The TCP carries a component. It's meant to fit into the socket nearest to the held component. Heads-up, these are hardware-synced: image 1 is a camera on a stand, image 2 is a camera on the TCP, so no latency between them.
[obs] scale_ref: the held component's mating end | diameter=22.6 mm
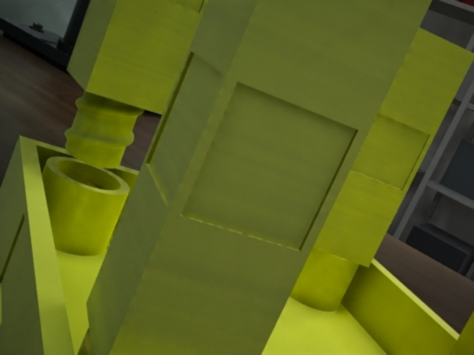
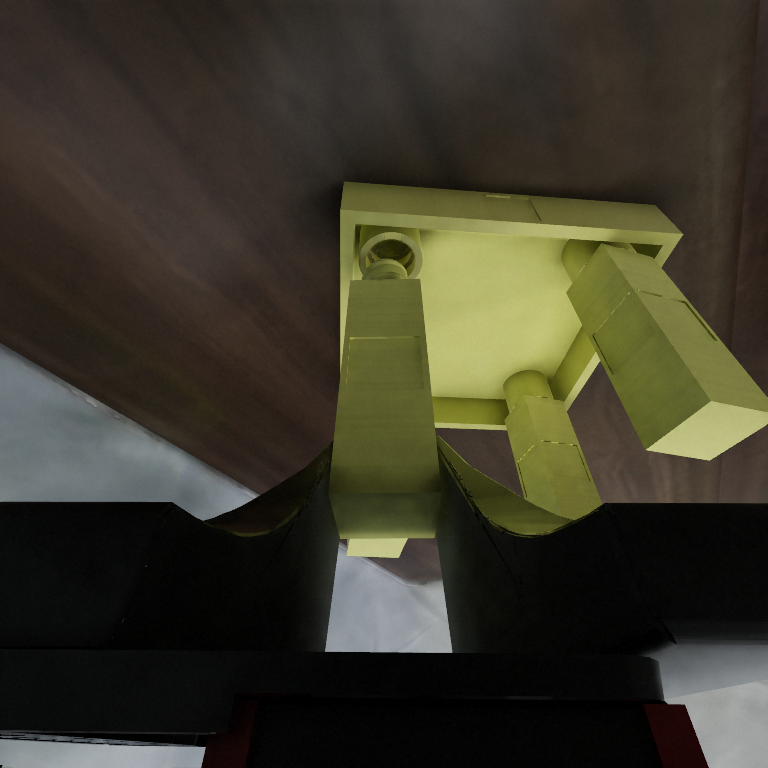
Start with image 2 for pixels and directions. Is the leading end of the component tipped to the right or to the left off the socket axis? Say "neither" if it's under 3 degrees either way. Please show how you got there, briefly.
Leading end at (386, 276)
50 mm back along its center line: (386, 344)
If it were straight, that would be at (387, 345)
The difference has a component of 1.6 px to the left
At about 2.44 px/mm, that's 1.6 / 2.44 = 0.7 mm
Its tail end leans asin(0.7 / 50) = 1° that way, so its leading end points to the right
So: neither
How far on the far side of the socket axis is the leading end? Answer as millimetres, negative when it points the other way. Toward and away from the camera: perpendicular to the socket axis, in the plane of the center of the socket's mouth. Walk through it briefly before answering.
Image 2: leading end at (386, 276), socket at (390, 262)
Image 1: leading end at (92, 157), socket at (89, 175)
Let g be the gap along the axis, d the offset away from image 2's camera, and s the offset to the right in image 2
s ≈ -2.4 mm
In image 2 it looks 6.4 mm out along the axis: 0.53 g + 0.85 d + 0.01 s = 6.4
In image 1 it looks 6.5 mm out along the axis: 0.96 g - 0.28 d + 0.1 s = 6.5
Solving: g = 7.8 mm, d = 2.7 mm
So: 2.7
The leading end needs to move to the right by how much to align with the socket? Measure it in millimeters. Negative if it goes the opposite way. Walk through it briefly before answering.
Leading end at (386, 276), socket at (390, 262)
Gap along the axis ≈ 7.8 mm
Pushed straight in, it lands at (386, 267)
Its miss has a component of 4.7 px to the left
Scale that way ≈ 2.0 px/mm
Offset = 4.7 / 2.0 = 2.4 mm
So: 2.4
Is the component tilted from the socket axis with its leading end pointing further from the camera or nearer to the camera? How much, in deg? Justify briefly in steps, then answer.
Leading end at (386, 276)
50 mm back along its center line: (386, 344)
If it were straight, that would be at (387, 345)
The difference has a component of 1.2 px nearer to the camera
At about 1.8 px/mm, that's 1.2 / 1.8 = 0.7 mm
Its tail end leans asin(0.7 / 50) = 1° that way, so its leading end points further from the camera
So: further, 1 degree
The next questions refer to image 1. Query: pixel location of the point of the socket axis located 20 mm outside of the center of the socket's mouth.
(107, 126)
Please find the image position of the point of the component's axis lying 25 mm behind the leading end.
(115, 93)
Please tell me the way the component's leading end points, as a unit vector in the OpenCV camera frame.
[-0.38, 0.90, 0.21]
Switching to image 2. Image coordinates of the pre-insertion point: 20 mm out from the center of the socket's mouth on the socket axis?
(391, 285)
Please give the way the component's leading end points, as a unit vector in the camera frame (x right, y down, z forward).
[0.00, -0.74, 0.68]
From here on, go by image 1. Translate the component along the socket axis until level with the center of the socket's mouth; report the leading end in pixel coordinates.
(84, 176)
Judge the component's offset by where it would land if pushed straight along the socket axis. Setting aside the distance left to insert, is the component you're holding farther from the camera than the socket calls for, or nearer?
Nearer
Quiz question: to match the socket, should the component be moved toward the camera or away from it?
Away from it
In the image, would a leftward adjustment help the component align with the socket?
No
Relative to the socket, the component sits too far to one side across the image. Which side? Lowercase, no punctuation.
left
